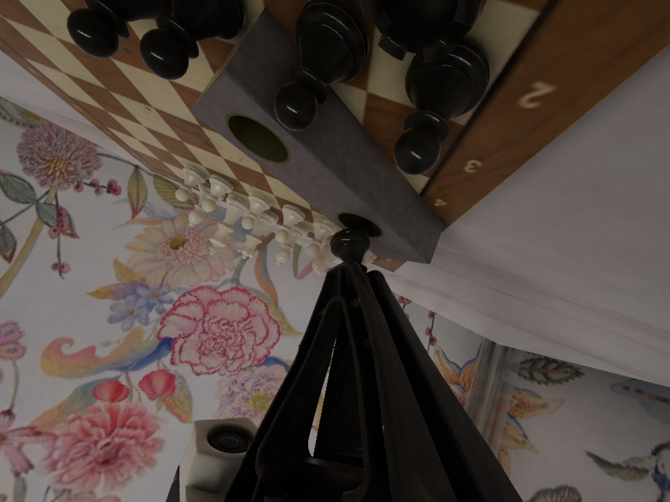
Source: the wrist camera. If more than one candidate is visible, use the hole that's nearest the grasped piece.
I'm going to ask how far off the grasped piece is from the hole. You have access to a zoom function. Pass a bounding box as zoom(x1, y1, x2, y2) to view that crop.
zoom(300, 180, 410, 290)
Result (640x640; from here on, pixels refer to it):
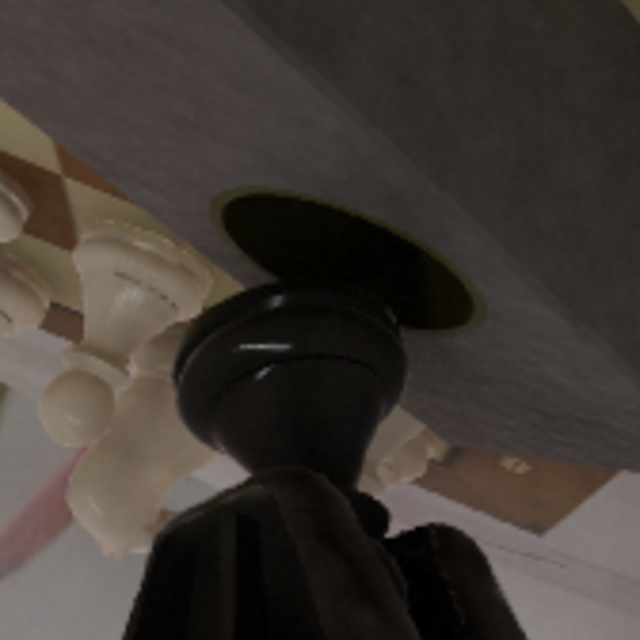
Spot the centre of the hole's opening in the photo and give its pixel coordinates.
x=345, y=265
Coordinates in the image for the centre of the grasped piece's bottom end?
x=283, y=348
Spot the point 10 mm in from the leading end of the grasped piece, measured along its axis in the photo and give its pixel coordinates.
x=310, y=469
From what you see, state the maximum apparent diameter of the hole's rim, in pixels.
272 px
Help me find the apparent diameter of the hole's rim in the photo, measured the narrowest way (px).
92 px
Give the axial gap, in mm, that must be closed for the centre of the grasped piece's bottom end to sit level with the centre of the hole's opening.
4.9 mm
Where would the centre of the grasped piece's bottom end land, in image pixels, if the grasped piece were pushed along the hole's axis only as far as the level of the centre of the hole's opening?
x=311, y=286
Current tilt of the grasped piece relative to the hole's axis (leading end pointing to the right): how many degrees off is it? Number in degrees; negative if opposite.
-28.6
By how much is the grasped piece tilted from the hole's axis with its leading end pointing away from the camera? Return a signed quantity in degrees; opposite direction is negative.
25.3
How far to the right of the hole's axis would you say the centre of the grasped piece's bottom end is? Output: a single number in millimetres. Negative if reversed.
-1.6
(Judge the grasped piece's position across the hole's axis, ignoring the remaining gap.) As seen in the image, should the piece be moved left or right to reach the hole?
Right
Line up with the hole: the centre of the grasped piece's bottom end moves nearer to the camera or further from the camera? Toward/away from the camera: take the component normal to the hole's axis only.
Nearer
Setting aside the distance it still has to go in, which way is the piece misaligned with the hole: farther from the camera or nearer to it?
Farther
